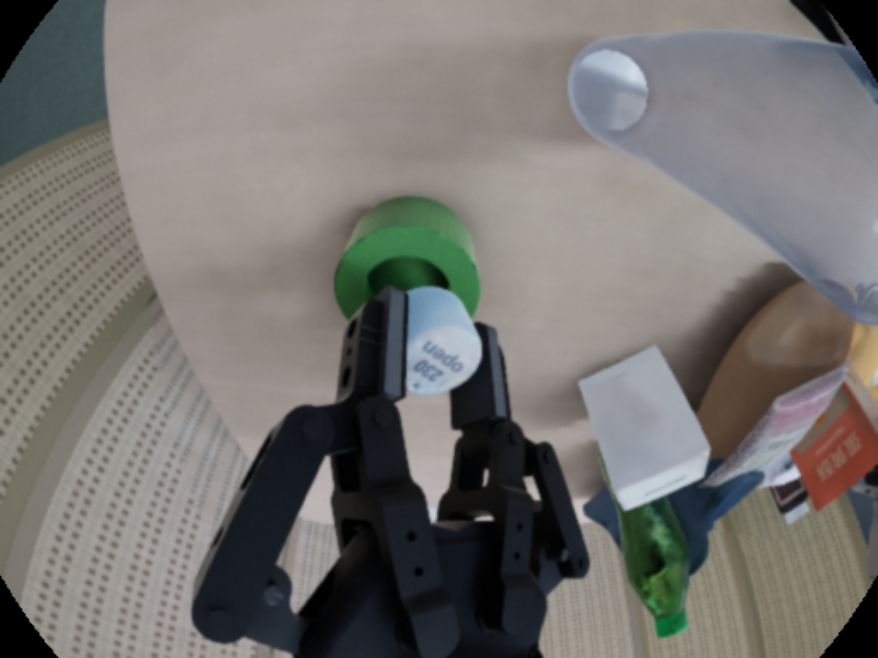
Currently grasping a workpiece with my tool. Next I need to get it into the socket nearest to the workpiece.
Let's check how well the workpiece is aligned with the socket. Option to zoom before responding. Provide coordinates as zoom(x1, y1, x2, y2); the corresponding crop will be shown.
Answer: zoom(310, 190, 530, 410)
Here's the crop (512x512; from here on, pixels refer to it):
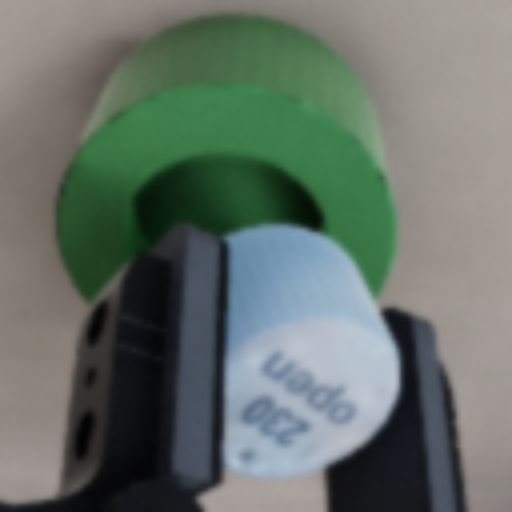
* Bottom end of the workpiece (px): (261, 311)
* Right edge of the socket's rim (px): (327, 252)
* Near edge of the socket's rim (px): (229, 153)
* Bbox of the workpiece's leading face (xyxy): [158, 221, 360, 388]
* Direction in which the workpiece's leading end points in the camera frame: [-0.27, -0.61, 0.74]
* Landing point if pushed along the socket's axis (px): (264, 236)
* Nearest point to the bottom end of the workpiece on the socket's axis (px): (216, 319)
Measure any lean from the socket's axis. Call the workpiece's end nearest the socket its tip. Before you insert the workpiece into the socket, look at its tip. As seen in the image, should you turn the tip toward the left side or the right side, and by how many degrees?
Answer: The right side, 14.7 degrees
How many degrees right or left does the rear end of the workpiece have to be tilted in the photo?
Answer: 14.7° left.
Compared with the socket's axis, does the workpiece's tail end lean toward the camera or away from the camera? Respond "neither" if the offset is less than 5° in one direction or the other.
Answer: neither
